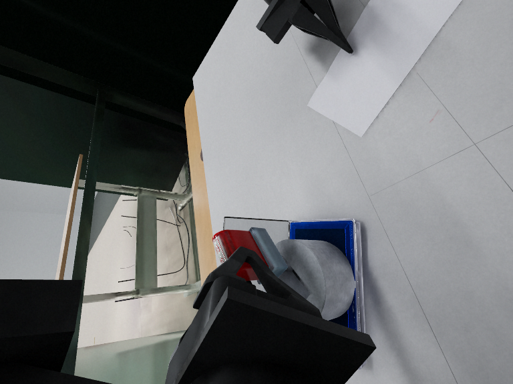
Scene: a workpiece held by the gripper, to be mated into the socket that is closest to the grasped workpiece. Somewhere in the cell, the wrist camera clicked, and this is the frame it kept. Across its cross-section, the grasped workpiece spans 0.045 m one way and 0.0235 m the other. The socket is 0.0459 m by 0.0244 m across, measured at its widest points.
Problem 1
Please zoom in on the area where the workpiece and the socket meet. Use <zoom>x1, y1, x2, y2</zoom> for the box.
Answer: <zoom>200, 170, 380, 350</zoom>
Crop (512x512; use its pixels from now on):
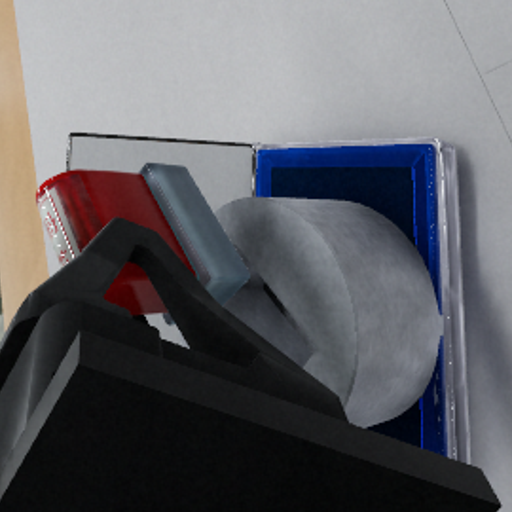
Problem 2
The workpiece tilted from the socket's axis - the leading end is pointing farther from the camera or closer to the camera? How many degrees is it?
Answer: 3° farther
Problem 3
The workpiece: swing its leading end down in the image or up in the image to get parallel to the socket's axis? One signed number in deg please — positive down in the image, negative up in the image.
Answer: 0
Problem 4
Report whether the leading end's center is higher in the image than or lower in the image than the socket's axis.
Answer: Higher
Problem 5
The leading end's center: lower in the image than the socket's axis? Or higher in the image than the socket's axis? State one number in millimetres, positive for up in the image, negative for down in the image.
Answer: 25.8
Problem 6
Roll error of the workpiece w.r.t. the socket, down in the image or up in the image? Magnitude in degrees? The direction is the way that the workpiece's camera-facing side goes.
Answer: 8° down
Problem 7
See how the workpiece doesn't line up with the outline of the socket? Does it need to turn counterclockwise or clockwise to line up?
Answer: counterclockwise
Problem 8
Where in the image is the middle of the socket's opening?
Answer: (255, 317)
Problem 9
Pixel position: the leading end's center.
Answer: (195, 240)
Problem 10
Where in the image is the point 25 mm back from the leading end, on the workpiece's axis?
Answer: (138, 240)
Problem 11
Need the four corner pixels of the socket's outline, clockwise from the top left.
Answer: (234, 242), (317, 348), (277, 401), (202, 292)
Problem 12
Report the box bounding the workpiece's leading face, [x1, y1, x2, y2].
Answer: [148, 164, 252, 322]
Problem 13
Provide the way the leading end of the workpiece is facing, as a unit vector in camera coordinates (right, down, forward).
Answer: [0.73, 0.17, 0.66]
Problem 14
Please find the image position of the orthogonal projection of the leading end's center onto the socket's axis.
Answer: (202, 324)
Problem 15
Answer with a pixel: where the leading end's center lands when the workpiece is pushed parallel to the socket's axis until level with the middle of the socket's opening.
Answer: (247, 239)
